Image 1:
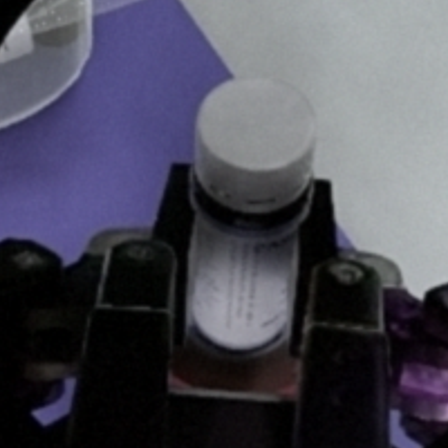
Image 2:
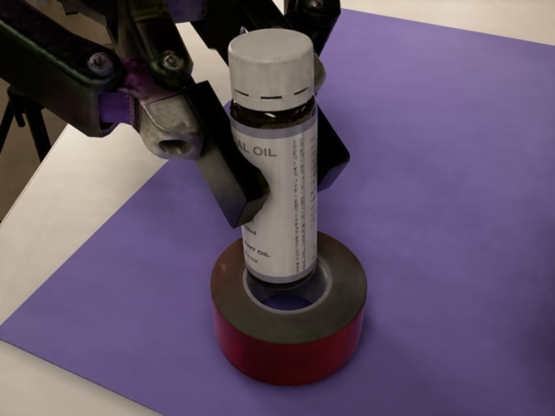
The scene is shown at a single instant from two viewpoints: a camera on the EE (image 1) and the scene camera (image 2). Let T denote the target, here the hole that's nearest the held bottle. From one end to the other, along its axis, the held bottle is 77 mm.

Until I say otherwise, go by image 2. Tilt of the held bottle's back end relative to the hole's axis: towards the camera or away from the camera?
away
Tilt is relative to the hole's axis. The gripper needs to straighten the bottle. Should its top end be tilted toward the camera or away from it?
toward
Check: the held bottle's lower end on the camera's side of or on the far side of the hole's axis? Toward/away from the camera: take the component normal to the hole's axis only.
far side
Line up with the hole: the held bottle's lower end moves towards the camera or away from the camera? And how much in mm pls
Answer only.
3 mm towards
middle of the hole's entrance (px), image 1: [239, 305]
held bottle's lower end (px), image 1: [239, 311]
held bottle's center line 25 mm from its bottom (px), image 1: [244, 263]
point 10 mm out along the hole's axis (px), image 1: [241, 284]
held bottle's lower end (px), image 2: [281, 266]
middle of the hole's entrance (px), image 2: [286, 277]
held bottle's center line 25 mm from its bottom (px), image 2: [278, 207]
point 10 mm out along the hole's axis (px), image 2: [287, 256]
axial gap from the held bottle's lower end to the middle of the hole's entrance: 3 mm
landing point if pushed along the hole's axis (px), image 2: [281, 271]
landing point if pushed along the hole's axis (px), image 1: [239, 316]
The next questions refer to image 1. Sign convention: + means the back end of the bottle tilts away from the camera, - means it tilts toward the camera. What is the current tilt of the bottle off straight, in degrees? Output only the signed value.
-4.3
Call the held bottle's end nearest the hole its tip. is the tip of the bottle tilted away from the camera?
yes
